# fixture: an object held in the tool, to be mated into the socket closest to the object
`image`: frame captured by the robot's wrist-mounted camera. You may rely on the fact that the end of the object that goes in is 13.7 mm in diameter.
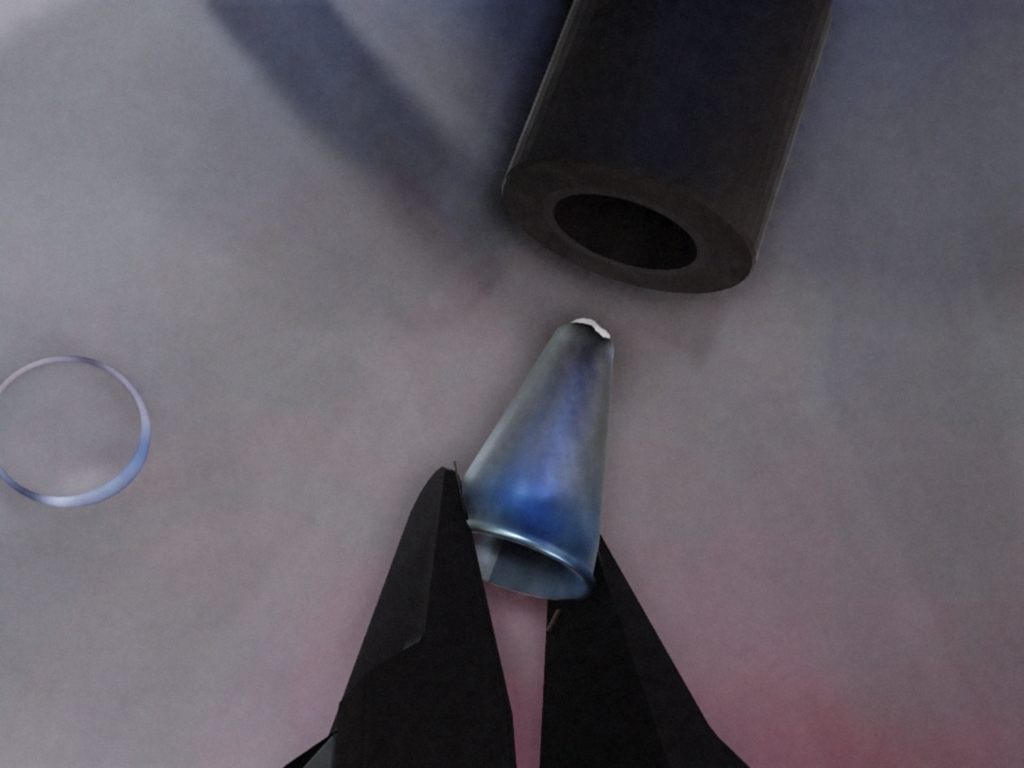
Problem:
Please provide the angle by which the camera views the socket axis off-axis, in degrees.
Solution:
66
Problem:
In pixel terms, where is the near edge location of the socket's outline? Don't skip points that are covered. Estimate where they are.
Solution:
(635, 202)
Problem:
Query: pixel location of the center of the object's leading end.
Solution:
(590, 326)
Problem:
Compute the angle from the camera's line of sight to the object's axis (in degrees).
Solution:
59
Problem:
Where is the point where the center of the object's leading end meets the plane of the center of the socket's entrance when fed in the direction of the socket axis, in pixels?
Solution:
(616, 251)
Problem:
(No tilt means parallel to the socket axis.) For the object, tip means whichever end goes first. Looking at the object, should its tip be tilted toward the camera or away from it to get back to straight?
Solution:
toward
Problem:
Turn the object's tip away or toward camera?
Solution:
toward
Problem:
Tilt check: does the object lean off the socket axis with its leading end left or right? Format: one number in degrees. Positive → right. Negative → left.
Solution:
-1
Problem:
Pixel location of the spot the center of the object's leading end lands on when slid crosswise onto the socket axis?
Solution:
(596, 311)
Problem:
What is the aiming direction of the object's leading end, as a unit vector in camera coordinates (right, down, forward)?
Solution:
[0.31, -0.84, 0.44]
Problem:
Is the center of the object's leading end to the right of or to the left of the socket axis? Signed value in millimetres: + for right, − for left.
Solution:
-0.2
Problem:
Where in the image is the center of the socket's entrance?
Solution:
(624, 234)
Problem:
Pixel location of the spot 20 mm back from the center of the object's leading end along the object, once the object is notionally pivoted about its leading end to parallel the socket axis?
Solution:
(534, 485)
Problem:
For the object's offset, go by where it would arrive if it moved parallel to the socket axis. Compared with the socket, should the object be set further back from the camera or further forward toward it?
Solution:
Further forward
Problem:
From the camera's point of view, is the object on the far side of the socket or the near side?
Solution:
The far side
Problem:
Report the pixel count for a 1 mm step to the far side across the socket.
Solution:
3.6
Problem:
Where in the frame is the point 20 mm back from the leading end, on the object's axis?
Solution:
(540, 476)
